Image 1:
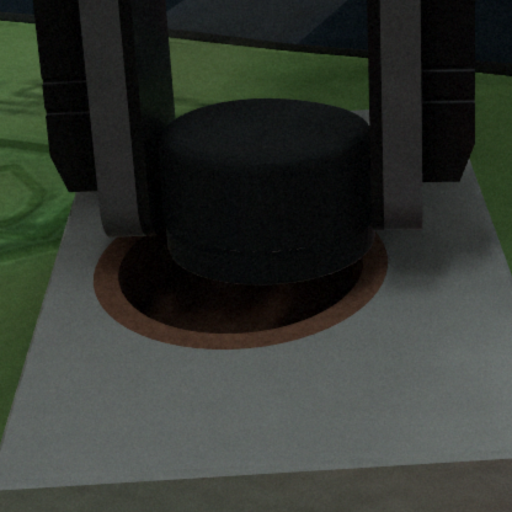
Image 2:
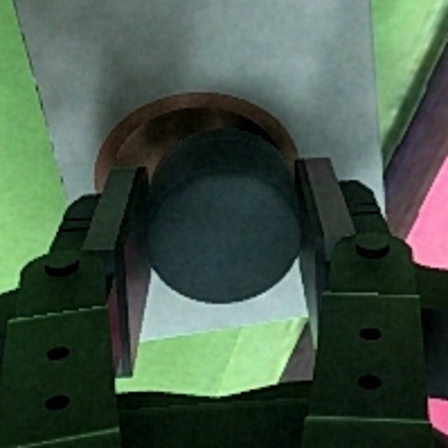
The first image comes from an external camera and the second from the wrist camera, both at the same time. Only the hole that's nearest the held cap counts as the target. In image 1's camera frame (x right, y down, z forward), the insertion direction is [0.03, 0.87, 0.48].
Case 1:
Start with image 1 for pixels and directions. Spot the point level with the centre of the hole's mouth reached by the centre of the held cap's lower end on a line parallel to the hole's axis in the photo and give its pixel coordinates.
(273, 264)
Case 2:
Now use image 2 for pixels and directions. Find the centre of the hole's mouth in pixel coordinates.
(198, 178)
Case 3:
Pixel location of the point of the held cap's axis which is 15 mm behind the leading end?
(224, 234)
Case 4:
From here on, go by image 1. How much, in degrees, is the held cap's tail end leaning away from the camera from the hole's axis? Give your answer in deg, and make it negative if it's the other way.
7
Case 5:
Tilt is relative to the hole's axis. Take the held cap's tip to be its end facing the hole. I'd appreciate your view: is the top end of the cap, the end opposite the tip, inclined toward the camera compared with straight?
No
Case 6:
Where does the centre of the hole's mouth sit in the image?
(241, 262)
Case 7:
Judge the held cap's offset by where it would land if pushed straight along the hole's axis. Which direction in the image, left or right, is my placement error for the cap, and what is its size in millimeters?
Right, 5 mm
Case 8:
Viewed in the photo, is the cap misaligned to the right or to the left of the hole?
Right
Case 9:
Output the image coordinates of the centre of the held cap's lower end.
(272, 243)
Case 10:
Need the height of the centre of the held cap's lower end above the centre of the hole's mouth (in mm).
4 mm
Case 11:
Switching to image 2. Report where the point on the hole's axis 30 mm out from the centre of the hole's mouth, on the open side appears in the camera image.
(200, 287)
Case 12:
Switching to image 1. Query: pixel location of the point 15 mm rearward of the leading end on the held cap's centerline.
(267, 143)
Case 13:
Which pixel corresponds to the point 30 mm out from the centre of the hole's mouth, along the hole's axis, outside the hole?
(226, 68)
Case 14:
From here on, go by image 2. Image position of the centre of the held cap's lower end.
(222, 190)
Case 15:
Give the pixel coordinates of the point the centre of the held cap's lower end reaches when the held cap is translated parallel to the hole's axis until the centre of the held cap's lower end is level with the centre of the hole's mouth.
(221, 179)
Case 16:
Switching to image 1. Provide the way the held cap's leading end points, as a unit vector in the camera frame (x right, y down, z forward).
[0.02, 0.93, 0.38]
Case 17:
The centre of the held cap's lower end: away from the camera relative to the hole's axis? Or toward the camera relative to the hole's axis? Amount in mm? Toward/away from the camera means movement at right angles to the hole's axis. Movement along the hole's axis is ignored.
toward, 1 mm
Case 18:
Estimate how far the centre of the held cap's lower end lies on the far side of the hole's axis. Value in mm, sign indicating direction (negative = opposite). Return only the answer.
-1
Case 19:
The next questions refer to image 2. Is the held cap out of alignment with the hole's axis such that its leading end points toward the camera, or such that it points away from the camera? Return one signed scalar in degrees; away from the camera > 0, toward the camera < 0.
7
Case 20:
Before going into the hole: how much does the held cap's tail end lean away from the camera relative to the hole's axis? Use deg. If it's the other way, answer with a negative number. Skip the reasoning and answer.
-7
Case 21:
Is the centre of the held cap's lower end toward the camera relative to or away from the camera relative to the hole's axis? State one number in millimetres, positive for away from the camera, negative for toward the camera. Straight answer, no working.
1
